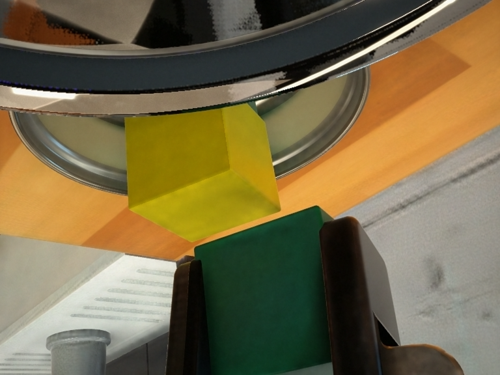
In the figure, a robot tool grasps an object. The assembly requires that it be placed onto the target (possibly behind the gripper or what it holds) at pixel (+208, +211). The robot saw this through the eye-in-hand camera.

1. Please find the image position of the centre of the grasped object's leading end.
(282, 243)
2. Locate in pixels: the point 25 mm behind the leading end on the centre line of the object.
(302, 358)
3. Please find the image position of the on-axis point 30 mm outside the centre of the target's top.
(222, 327)
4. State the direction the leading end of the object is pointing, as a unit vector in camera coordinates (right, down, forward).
[-0.14, -0.88, 0.45]
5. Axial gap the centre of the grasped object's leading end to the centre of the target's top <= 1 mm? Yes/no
No
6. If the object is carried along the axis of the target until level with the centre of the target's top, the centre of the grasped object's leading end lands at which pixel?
(270, 179)
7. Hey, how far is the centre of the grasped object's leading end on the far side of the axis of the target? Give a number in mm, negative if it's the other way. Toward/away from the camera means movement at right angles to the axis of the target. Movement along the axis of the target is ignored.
-12.0
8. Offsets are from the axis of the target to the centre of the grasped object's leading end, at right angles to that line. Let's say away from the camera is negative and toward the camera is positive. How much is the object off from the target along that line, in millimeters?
+12.0 mm
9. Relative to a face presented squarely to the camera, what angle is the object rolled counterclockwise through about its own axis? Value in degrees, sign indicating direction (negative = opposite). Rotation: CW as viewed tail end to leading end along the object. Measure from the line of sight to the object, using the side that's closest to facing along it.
22
